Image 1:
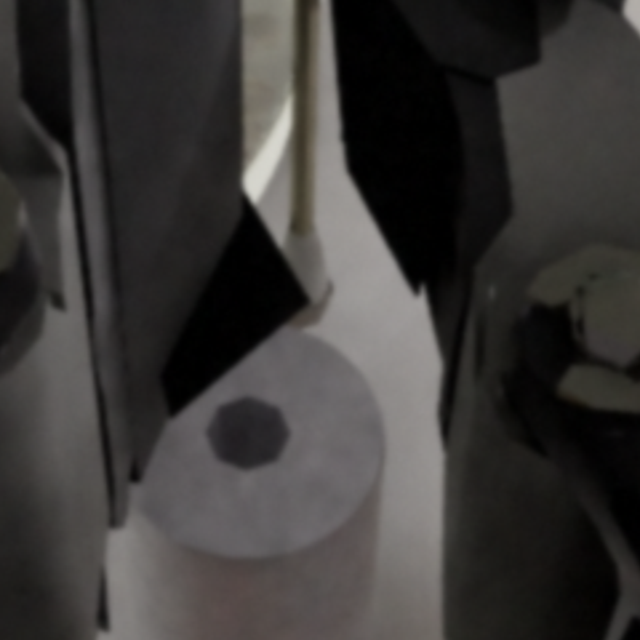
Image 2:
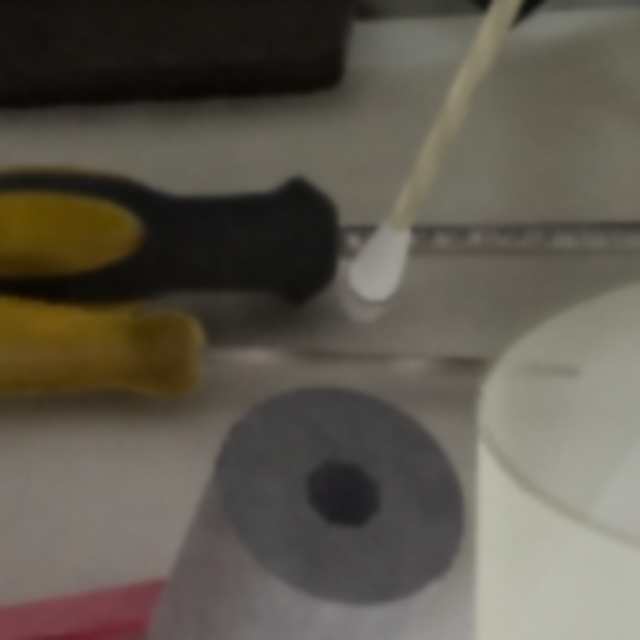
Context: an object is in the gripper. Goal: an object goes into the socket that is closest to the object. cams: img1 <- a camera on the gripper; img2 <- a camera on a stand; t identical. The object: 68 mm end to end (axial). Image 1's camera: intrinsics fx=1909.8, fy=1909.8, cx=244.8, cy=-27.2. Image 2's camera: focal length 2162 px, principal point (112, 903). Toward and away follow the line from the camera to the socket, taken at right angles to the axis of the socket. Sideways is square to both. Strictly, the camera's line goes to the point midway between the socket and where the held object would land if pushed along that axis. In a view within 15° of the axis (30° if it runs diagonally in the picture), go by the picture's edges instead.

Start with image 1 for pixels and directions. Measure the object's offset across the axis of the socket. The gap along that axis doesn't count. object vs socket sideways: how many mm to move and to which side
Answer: 5.0 mm, left
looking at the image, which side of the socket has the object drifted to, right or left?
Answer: right
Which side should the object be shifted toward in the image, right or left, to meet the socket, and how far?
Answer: Left, 5.0 mm
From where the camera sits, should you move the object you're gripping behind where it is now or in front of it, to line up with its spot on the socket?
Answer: Behind
